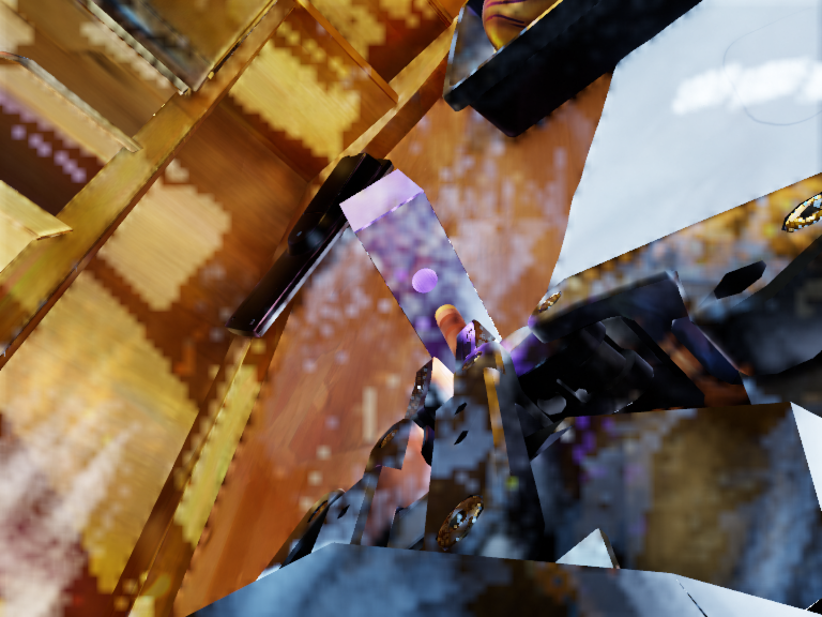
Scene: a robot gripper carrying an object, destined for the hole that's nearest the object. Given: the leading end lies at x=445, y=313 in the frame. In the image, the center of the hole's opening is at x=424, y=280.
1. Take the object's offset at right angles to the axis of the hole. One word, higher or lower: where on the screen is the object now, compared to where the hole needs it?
lower

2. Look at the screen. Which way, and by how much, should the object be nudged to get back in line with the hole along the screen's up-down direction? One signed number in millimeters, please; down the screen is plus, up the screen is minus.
-7 mm

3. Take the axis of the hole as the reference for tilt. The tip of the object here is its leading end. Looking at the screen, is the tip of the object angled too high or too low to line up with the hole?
Too high

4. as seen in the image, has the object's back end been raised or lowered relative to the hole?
it's been lowered.

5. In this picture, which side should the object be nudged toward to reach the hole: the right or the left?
It should be nudged toward the left.

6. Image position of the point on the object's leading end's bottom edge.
x=445, y=323

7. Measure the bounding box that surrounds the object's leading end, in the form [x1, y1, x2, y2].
[434, 303, 457, 323]

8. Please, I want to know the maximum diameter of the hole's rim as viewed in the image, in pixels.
26 px

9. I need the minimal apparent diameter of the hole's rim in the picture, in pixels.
23 px

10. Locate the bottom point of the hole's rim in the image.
x=424, y=292

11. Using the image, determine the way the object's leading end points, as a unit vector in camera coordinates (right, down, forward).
[-0.24, -0.52, 0.82]

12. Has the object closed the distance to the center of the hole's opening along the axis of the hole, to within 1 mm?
no

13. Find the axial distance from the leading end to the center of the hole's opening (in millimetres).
14 mm

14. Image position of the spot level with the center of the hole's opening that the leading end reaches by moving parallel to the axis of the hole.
x=434, y=298

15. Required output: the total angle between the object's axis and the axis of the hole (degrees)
8°
